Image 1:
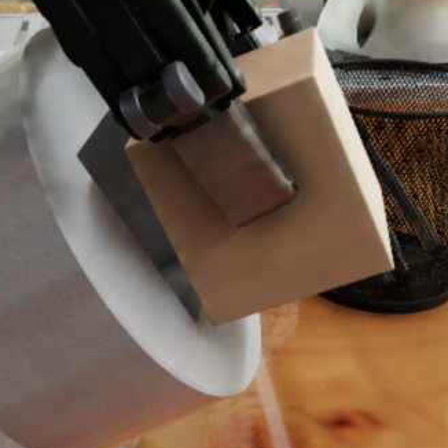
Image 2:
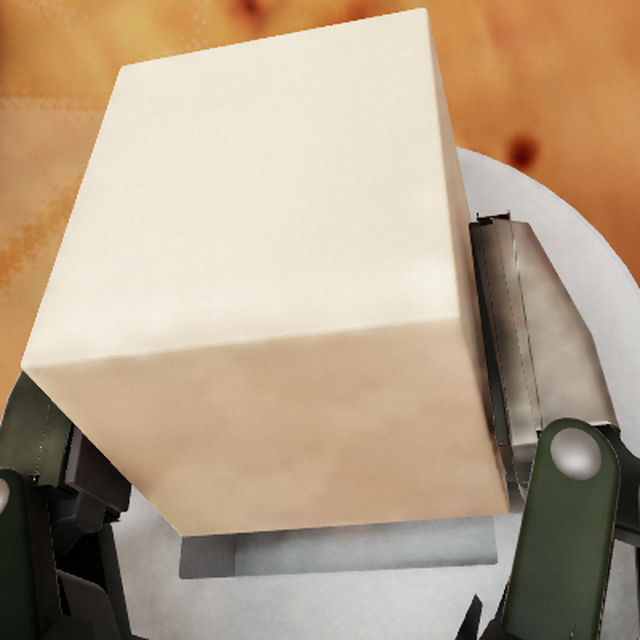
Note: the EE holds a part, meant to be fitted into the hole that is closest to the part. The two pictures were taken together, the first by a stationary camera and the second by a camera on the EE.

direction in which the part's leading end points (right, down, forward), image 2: [0.25, 0.71, 0.66]
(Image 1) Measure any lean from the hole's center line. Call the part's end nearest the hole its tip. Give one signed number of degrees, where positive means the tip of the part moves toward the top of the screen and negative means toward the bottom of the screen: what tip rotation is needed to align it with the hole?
-8
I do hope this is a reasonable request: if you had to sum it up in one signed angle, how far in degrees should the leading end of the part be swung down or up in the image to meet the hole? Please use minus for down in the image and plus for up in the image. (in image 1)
-8°
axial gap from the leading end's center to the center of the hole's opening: 9.7 mm
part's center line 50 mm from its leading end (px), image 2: (267, 197)
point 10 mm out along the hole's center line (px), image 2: (319, 377)
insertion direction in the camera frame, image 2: [0.24, 0.60, 0.76]
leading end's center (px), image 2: (341, 361)
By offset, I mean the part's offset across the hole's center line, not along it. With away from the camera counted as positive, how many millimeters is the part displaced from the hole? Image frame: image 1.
-3.6 mm
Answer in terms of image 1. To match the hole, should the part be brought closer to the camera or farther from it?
Farther
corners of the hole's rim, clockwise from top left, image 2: (207, 271), (459, 239), (498, 564), (177, 580)
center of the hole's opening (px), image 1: (155, 201)
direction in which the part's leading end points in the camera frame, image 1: [-0.91, 0.34, 0.25]
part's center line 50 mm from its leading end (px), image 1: (326, 148)
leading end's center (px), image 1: (182, 201)
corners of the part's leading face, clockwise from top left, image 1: (156, 88), (229, 242), (212, 328), (122, 148)
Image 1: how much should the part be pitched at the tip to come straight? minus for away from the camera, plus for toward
-3°
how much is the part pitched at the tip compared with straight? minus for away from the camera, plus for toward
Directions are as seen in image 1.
+3°
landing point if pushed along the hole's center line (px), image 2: (352, 379)
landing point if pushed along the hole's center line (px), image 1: (158, 214)
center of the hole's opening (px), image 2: (330, 395)
